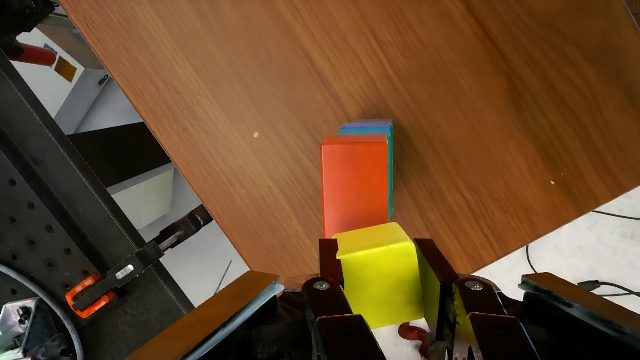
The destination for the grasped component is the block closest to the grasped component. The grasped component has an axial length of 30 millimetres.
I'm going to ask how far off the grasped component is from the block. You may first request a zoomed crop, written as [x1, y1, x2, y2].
[120, 20, 460, 360]
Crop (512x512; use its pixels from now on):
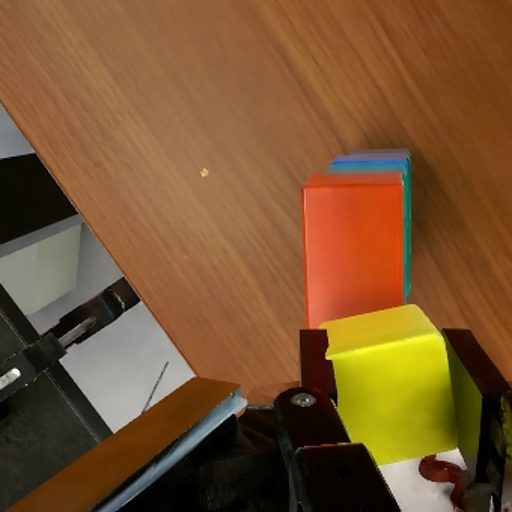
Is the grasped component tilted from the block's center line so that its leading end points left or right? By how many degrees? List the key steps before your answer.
Leading end at [376, 362]
20 mm back along its center line: [387, 388]
If it were straight, that would be at [374, 394]
The difference has a component of 12.3 px right
At about 4.11 px/mm, that's 12.3 / 4.11 = 3.0 mm
Its tail end leans asin(3.0 / 20) = 9° that way, so its leading end points left
Final answer: Left, 9 degrees
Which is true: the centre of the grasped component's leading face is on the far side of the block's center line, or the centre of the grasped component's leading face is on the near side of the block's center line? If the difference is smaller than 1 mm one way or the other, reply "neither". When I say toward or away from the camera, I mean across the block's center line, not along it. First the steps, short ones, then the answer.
Leading end at [376, 362], block at [353, 285]
Gap along the axis ≈ 14.3 mm
Pushed straight on, it lands at [377, 342]
Its miss has a component of 53.7 px to the far side
Scale that way ≈ 3.21 px/mm
Offset = 53.7 / 3.21 = 16.7 mm
Final answer: Far side
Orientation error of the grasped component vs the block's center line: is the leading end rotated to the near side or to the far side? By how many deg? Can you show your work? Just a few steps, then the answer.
Leading end at [376, 362]
20 mm back along its center line: [387, 388]
If it were straight, that would be at [374, 394]
The difference has a component of 7.3 px to the near side
At about 3.75 px/mm, that's 7.3 / 3.75 = 1.9 mm
Its tail end leans asin(1.9 / 20) = 5° that way, so its leading end points to the far side
Final answer: Far side, 5 degrees
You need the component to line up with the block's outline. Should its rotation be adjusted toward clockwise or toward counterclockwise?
It should be adjusted toward clockwise.
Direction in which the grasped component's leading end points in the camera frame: [-0.02, -0.14, 0.99]
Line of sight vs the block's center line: 17 degrees
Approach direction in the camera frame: [0.13, -0.22, 0.97]
